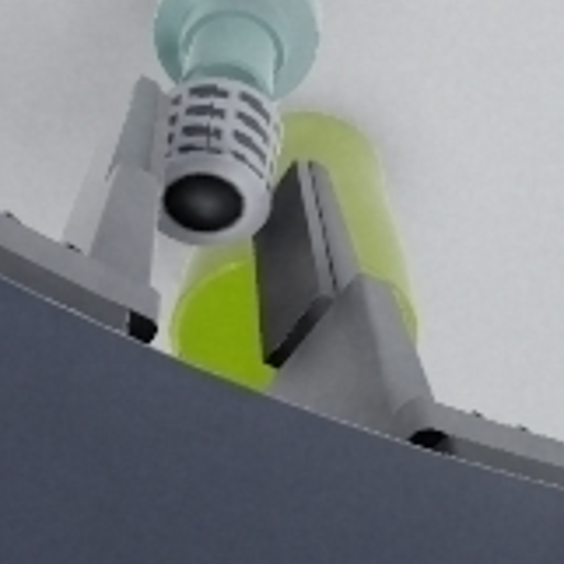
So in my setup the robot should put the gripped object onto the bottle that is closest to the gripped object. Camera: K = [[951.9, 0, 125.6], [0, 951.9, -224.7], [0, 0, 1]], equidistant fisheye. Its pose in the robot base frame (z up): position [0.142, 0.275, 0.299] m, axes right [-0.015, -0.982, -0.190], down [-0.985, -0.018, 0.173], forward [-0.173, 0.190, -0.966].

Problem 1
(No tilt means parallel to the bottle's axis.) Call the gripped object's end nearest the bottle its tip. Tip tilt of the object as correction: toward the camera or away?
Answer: As correction, the tip should be tilted 6° away from the camera.
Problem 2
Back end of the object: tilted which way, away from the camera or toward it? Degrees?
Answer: Away from the camera, 6°
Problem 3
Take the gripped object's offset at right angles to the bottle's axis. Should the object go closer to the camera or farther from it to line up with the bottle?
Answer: Closer
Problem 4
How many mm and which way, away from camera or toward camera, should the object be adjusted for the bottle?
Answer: 3.4 mm toward the camera.
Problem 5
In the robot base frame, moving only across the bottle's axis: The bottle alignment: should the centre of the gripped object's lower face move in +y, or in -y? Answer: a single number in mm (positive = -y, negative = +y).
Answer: 0.7
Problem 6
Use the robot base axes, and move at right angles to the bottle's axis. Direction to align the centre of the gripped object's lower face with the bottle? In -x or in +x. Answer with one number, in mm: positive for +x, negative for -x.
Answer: 3.3
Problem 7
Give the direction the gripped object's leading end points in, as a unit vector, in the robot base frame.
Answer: [0.11, 0.01, -0.99]
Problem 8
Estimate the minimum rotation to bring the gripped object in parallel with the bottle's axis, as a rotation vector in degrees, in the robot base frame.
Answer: [-1, 6, 0]
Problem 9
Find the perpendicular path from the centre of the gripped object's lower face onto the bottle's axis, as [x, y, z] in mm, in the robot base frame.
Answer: [3.3, -0.7, 0.0]
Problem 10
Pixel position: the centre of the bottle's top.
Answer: (223, 98)
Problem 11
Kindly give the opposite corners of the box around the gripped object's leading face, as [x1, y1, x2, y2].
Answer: [151, 77, 282, 179]
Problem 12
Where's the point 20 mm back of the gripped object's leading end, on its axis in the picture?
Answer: (205, 192)
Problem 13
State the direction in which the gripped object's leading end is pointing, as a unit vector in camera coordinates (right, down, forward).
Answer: [0.18, -0.28, 0.94]
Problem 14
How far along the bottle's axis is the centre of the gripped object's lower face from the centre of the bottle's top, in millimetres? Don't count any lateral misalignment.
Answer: 7.9 mm
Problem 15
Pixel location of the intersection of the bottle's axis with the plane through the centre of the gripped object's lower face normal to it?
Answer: (219, 117)
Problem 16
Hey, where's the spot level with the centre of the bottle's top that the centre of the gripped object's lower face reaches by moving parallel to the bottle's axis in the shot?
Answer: (220, 111)
